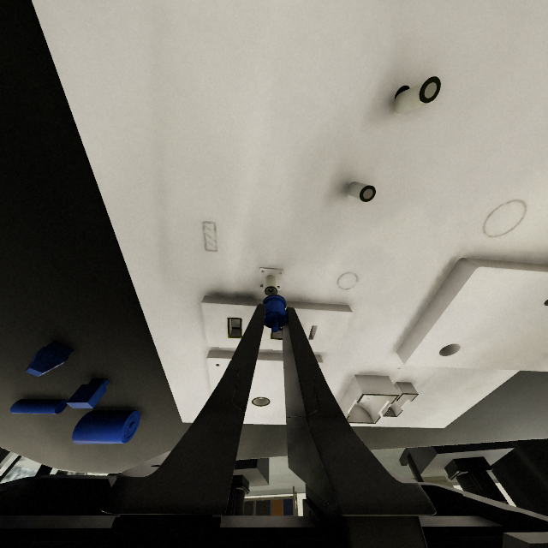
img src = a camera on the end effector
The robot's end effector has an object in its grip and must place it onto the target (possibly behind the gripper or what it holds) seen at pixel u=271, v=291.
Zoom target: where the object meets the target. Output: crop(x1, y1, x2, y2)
crop(230, 270, 330, 370)
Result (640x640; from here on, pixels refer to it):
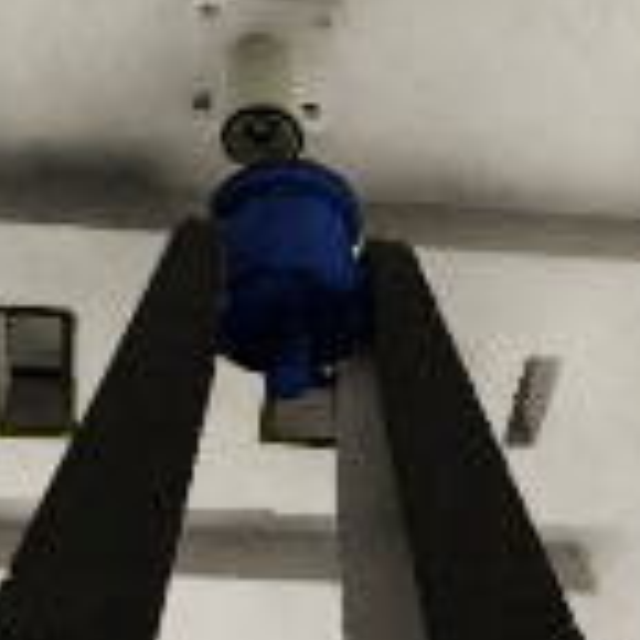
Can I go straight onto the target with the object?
Not yet. Move the object 2.0 mm left and 3.2 mm to the near side. Then push it straight on.
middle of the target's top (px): (262, 141)
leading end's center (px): (283, 211)
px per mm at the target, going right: 9.8
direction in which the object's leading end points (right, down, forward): [-0.02, -0.51, 0.86]
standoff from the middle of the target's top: 7.4 mm
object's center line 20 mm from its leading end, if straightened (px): (287, 365)
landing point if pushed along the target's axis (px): (281, 165)
